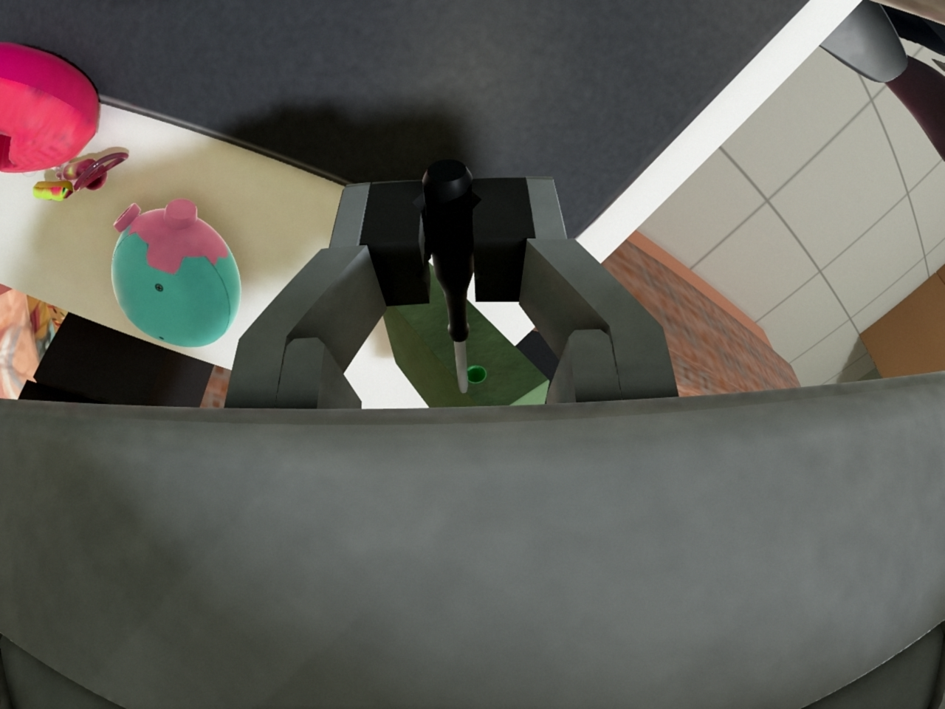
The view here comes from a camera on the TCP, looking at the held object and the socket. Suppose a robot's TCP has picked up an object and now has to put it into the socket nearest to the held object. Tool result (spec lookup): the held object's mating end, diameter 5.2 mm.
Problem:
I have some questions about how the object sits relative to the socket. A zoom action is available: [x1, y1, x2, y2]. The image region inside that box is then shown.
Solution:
[420, 330, 530, 440]
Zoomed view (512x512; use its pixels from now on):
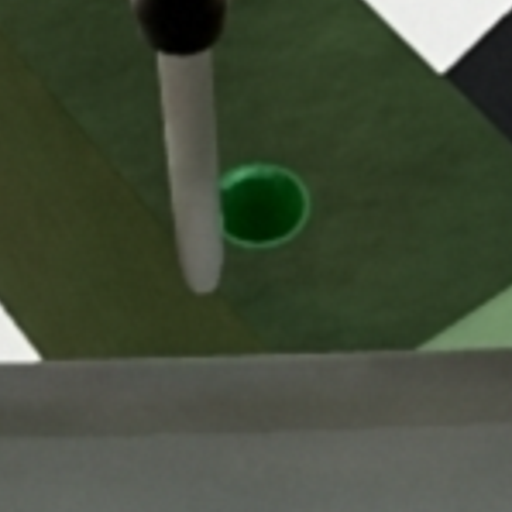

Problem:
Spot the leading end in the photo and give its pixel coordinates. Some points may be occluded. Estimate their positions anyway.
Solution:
(203, 288)

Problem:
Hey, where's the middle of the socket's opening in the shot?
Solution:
(258, 204)

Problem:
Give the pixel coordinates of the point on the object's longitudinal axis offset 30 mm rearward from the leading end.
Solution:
(185, 72)

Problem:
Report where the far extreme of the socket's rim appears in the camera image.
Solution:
(256, 167)

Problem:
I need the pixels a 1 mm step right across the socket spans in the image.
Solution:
13.5

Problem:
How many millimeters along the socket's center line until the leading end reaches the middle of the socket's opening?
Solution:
0.1 mm

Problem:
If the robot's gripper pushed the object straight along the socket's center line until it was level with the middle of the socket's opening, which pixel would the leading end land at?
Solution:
(203, 288)

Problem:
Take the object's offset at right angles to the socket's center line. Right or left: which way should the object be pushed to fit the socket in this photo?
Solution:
It should be pushed to the right.

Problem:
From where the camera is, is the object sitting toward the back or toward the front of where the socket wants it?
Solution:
front

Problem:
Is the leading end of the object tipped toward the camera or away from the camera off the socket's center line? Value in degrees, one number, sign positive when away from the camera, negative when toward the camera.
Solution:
8

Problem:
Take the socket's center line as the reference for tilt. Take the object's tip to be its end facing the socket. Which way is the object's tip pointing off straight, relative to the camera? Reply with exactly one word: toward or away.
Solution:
away
